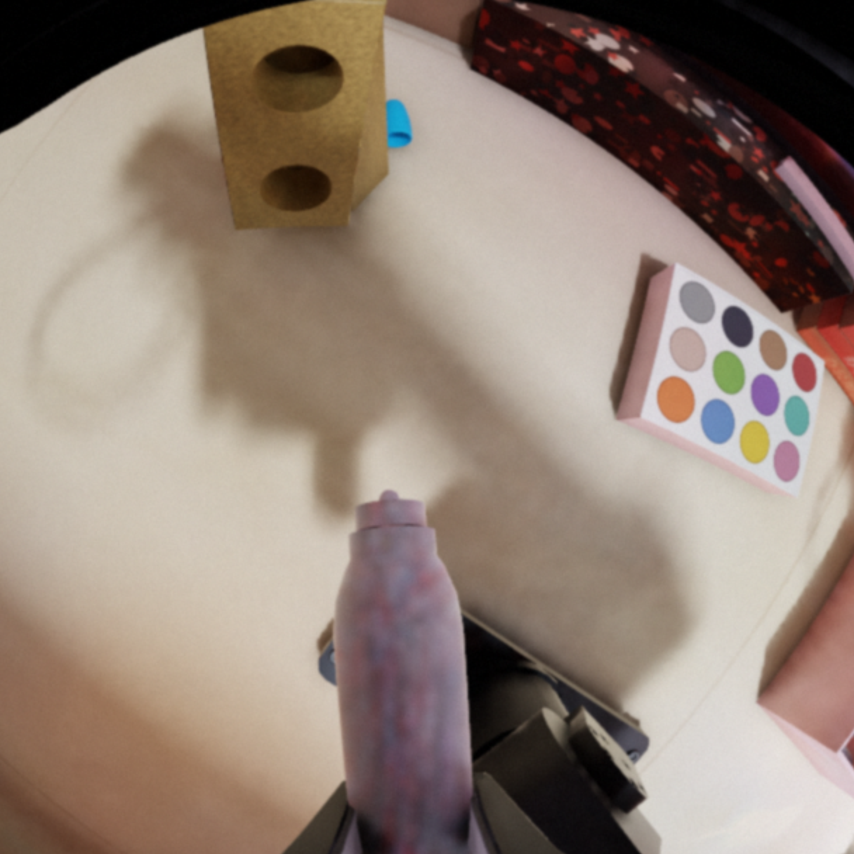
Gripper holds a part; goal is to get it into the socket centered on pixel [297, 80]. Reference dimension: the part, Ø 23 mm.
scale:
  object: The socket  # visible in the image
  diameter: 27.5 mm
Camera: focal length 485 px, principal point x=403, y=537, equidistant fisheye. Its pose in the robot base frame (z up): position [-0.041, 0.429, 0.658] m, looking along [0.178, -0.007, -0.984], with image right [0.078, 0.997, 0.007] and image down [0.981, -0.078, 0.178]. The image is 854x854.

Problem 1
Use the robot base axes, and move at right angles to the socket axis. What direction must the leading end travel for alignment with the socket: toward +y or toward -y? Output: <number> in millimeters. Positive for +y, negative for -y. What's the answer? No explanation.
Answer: -18.6

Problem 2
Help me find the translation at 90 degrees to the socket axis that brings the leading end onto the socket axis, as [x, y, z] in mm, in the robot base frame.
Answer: [0.3, -18.6, -1.5]

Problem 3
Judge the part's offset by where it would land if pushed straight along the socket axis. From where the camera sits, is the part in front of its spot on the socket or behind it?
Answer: in front

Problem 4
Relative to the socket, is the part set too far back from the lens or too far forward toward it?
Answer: Too far forward toward the lens, 4.0 mm.

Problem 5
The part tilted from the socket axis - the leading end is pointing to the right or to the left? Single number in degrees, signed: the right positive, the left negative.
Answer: 1

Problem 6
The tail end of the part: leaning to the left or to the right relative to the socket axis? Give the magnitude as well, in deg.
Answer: left, 1°

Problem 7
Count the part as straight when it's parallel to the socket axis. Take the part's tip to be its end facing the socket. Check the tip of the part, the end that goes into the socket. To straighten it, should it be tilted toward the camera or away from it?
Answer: Toward the camera

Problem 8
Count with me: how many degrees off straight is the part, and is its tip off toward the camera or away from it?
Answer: 5 degrees, away from the camera.

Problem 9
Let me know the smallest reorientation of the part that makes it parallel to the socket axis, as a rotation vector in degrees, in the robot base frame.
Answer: [0, 5, 0]

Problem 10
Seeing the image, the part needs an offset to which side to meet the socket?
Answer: The left
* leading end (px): x=388, y=489
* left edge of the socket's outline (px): x=250, y=84
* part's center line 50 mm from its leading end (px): x=407, y=762
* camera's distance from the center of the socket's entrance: 16.7 cm
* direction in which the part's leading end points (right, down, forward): [-0.07, -0.99, 0.13]
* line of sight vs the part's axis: 77°
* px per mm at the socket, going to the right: 3.4

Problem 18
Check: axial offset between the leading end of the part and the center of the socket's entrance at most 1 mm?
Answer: no
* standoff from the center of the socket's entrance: 127.2 mm
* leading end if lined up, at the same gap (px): x=290, y=499
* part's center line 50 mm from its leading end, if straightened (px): x=409, y=754
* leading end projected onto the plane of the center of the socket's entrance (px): x=359, y=68
